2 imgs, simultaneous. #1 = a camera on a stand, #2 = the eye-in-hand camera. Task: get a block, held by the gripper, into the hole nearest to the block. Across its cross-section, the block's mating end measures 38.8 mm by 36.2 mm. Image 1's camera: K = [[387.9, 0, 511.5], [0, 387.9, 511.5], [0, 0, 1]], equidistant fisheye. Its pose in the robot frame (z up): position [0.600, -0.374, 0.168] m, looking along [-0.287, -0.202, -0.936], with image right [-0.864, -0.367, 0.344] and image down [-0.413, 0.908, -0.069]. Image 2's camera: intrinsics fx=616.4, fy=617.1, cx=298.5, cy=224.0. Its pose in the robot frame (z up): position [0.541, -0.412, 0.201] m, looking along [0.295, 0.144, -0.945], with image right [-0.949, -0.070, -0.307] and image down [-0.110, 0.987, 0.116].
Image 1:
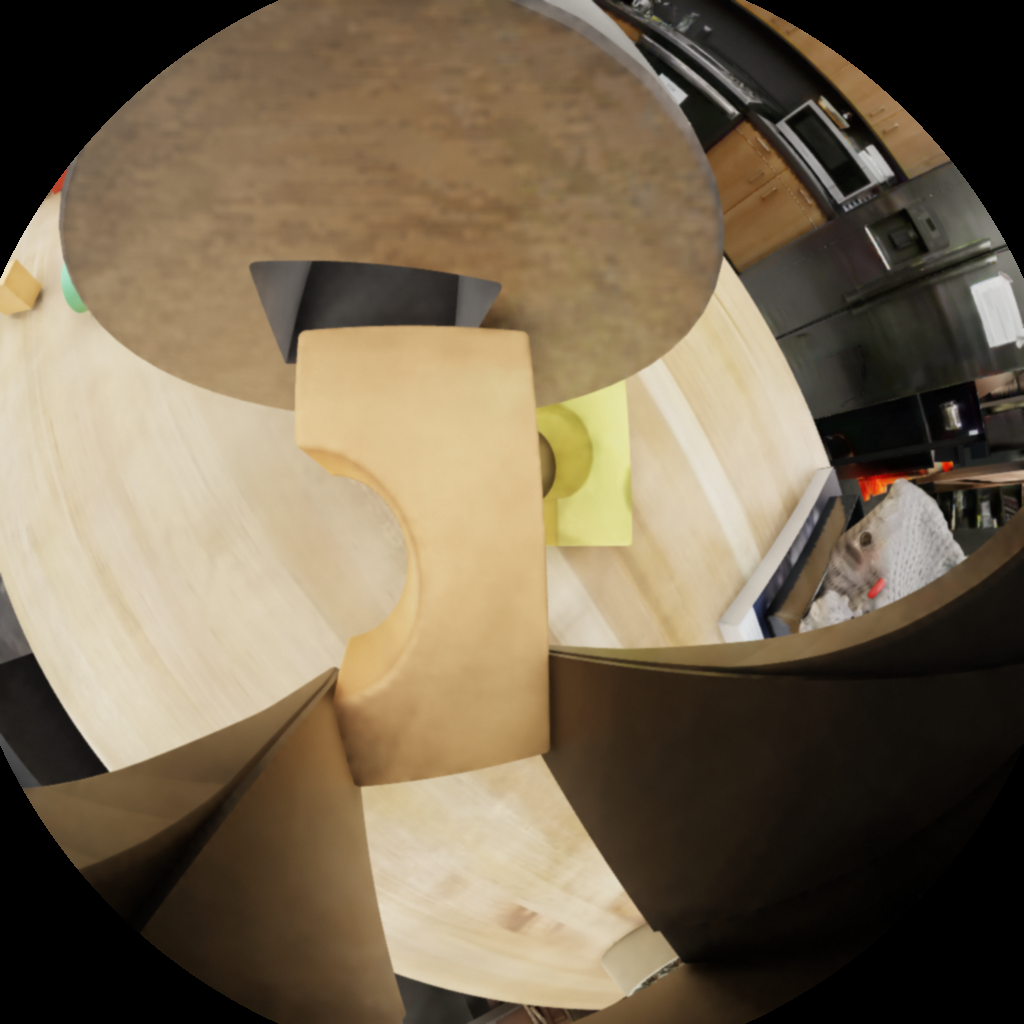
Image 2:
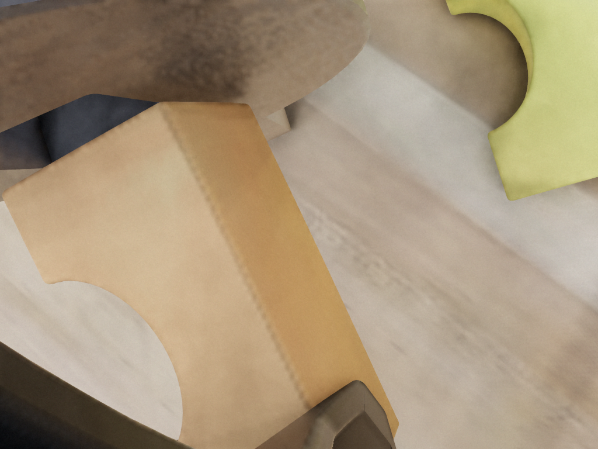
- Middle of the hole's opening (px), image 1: [370, 326]
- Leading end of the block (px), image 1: [409, 361]
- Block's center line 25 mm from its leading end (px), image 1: [413, 485]
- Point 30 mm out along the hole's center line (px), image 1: [353, 486]
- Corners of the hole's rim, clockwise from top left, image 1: [246, 261], [505, 283], [452, 374], [285, 363]
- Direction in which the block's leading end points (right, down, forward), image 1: [-0.06, -1.00, -0.03]
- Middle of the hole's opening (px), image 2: [68, 138]
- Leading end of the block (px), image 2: [131, 140]
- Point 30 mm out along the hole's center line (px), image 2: [117, 289]
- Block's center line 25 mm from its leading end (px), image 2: [186, 256]
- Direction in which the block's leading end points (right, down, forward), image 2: [-0.42, -0.91, -0.06]
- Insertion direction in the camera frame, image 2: [-0.30, -0.95, -0.02]
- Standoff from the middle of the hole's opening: 3 mm
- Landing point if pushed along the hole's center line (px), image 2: [126, 124]
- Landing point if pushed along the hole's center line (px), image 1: [411, 347]

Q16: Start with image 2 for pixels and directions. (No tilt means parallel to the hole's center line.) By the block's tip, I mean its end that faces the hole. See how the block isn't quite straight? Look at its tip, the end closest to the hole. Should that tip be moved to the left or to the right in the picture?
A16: Right

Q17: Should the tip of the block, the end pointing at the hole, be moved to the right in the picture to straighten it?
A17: Yes

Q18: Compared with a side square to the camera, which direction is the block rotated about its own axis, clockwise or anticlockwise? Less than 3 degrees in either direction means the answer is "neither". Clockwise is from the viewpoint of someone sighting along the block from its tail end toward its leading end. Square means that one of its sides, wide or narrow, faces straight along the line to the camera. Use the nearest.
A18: Anticlockwise

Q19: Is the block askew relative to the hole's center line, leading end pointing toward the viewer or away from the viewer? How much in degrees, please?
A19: 1 degree toward

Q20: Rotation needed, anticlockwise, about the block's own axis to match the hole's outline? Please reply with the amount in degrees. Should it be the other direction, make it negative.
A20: -2

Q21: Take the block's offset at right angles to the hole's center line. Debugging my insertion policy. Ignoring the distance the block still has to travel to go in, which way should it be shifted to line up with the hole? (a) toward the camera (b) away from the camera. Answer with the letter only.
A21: a

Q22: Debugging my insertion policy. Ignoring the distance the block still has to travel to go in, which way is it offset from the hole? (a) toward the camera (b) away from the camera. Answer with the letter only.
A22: b

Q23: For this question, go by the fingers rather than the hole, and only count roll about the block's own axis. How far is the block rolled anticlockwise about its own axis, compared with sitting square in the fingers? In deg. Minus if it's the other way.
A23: 3

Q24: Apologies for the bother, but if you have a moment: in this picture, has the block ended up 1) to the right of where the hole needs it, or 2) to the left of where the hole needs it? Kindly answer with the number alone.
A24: 1

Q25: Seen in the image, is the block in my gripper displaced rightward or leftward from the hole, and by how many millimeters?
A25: Rightward, 11 mm
